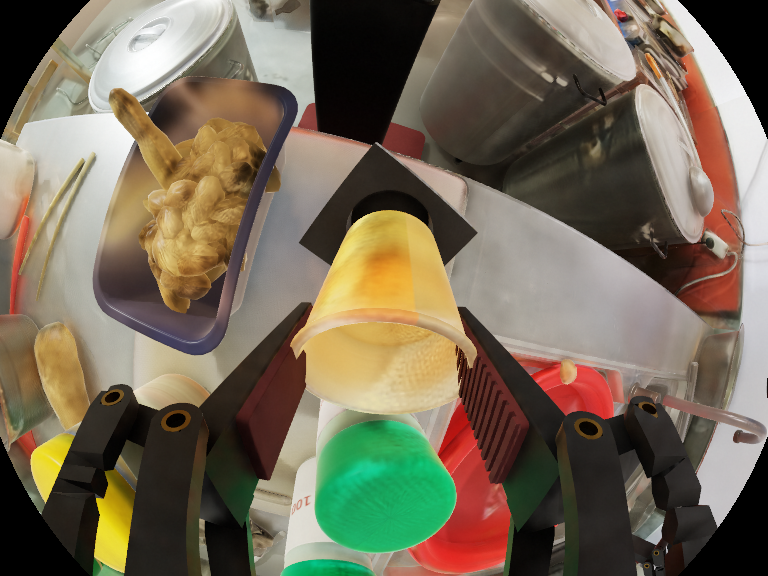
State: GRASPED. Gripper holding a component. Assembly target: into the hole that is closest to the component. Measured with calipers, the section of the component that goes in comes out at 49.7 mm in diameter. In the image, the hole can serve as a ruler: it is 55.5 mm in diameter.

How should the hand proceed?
Swing the component's back end 12.2° to the near side, pivoting on its leading end. Shift the component 5 mm to the far side. Then push it straight in.
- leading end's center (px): (389, 250)
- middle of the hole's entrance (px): (389, 233)
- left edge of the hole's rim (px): (345, 232)
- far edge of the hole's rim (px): (388, 272)
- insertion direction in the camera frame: [0.03, -0.50, 0.86]
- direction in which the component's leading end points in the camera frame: [0.05, -0.67, 0.74]
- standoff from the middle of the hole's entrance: 40 mm
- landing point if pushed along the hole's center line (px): (390, 225)
